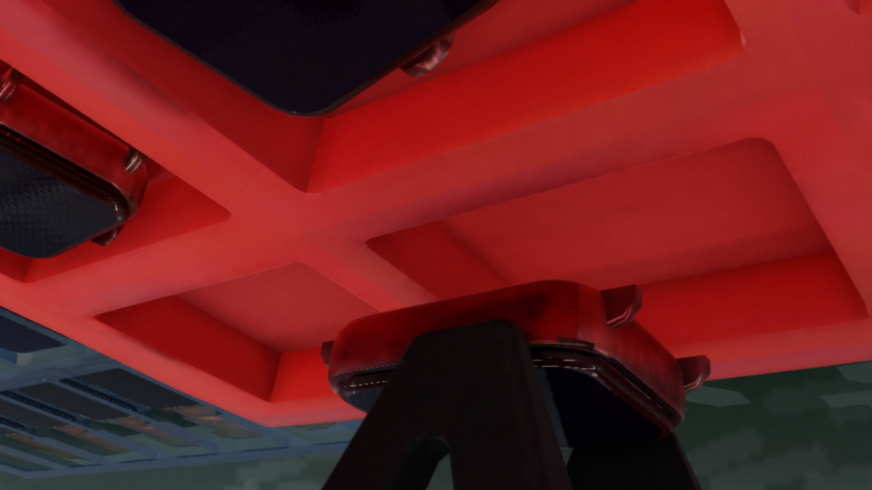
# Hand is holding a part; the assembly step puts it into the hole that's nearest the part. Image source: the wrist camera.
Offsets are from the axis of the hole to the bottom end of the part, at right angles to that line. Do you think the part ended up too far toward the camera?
Yes
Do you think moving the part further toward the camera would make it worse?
Yes
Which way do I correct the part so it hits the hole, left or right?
right
